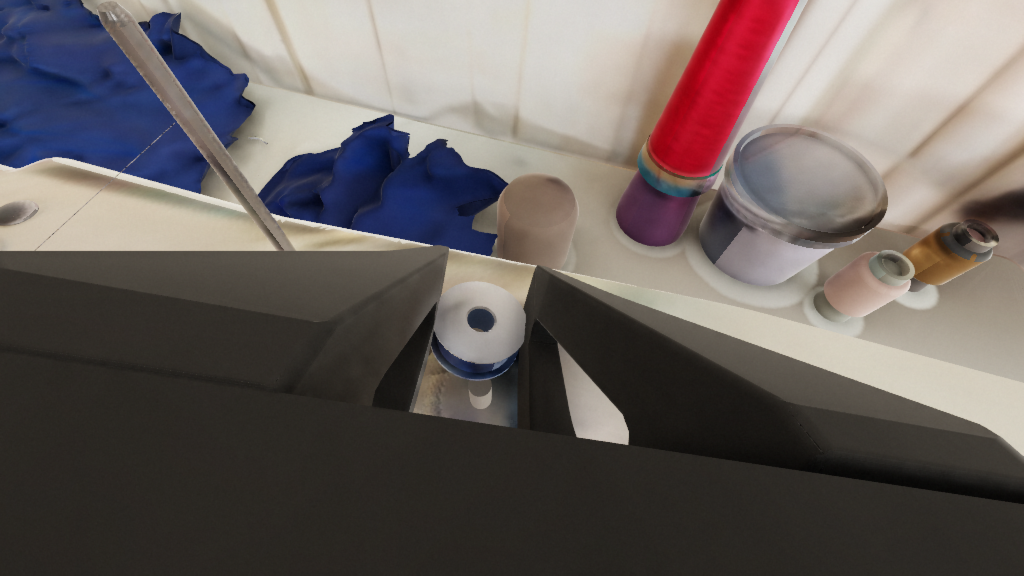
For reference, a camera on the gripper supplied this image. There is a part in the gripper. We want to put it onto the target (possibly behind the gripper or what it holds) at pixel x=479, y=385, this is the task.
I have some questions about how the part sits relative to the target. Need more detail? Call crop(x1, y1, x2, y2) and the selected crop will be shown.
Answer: crop(400, 270, 540, 410)
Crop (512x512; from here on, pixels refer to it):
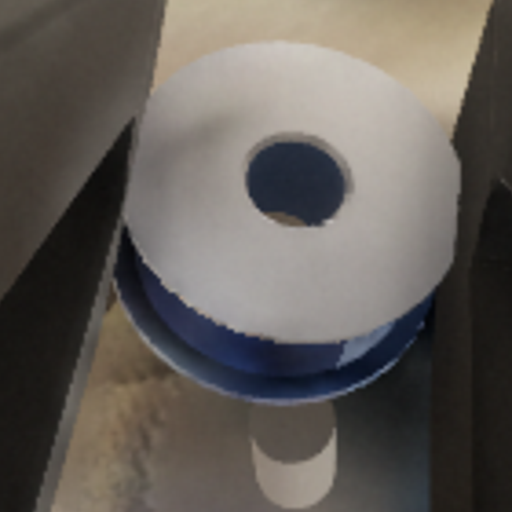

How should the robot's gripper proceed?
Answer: Swing the part's tail end 11° left and 7° toward the camera, pivoting on its bottom. Move the part 9.4 mm toward the camera. Then slide it straight on.

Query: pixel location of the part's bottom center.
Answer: (274, 252)

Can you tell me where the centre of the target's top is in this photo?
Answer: (291, 420)

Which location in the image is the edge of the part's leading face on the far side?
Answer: (261, 117)

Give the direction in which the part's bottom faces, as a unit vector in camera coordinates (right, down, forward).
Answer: [-0.22, 0.59, 0.78]

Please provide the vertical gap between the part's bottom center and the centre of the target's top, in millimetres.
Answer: 5.7 mm

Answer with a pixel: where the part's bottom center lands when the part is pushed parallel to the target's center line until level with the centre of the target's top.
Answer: (277, 285)

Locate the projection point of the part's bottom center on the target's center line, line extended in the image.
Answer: (289, 393)
